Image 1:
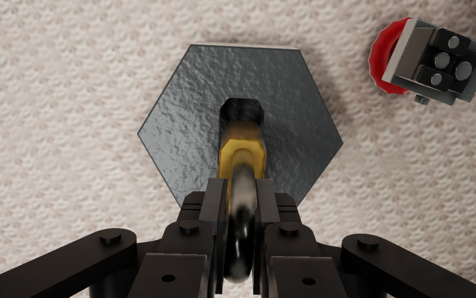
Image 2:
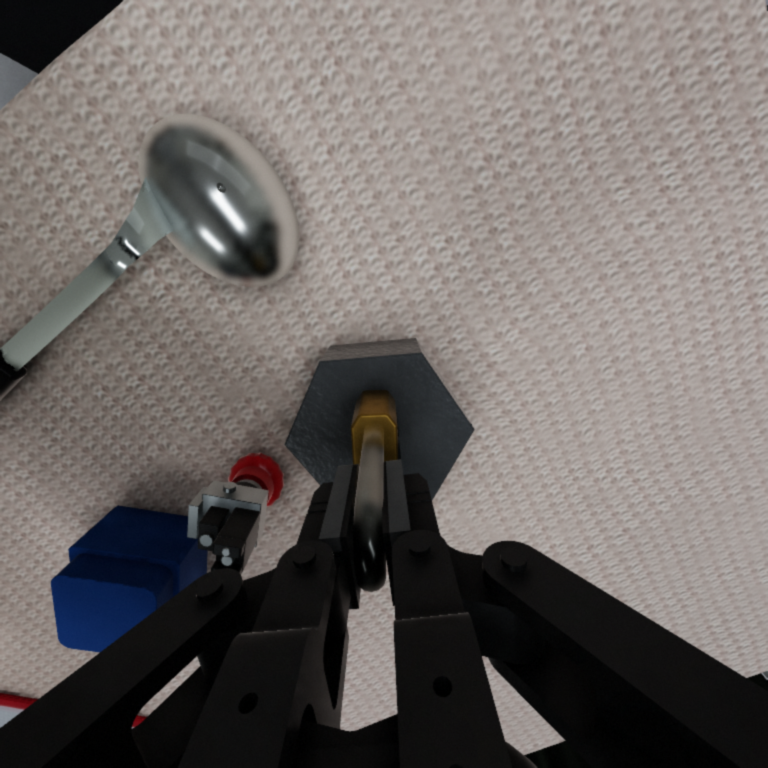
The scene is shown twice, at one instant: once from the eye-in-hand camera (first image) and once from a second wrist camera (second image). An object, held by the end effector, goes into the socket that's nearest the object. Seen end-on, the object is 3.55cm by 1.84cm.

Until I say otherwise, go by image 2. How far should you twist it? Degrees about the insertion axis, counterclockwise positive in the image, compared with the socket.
+3
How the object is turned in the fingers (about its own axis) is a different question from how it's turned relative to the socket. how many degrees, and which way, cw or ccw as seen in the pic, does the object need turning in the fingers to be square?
5° ccw
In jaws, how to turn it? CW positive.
-5°
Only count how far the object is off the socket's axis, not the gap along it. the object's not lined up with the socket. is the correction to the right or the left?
to the right
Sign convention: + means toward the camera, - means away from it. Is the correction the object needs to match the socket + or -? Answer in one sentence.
The correction is -.
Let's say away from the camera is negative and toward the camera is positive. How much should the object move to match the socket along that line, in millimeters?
-8.4 mm
